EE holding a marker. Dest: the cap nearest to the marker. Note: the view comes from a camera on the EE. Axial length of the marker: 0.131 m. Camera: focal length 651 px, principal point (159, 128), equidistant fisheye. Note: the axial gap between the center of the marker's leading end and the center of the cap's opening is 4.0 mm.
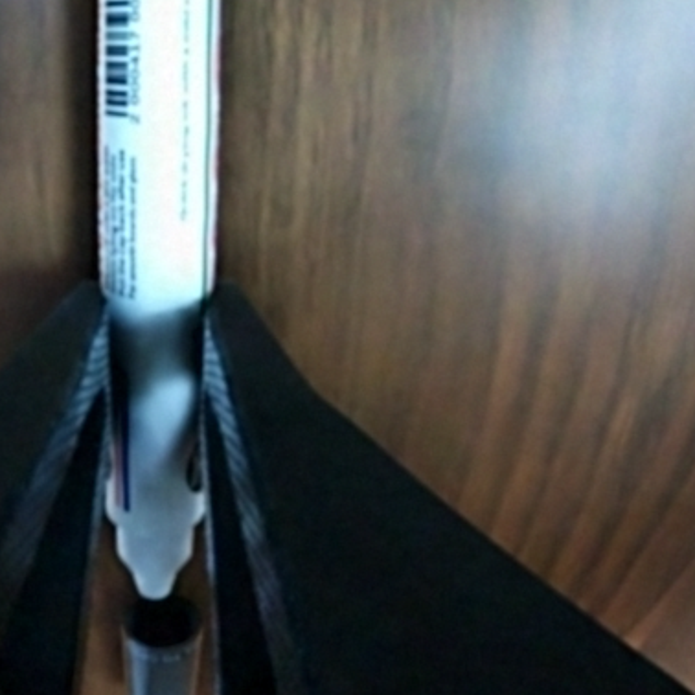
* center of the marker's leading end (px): (154, 609)
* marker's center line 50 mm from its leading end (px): (156, 395)
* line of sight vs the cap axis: 39 deg
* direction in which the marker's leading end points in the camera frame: [-0.01, 0.99, 0.13]
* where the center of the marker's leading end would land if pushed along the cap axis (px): (154, 621)
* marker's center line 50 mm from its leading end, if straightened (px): (156, 397)
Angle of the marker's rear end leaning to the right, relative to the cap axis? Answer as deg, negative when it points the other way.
0
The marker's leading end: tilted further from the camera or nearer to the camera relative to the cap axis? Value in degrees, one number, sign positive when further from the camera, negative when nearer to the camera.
-1
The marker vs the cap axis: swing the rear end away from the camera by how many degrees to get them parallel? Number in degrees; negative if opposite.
-1
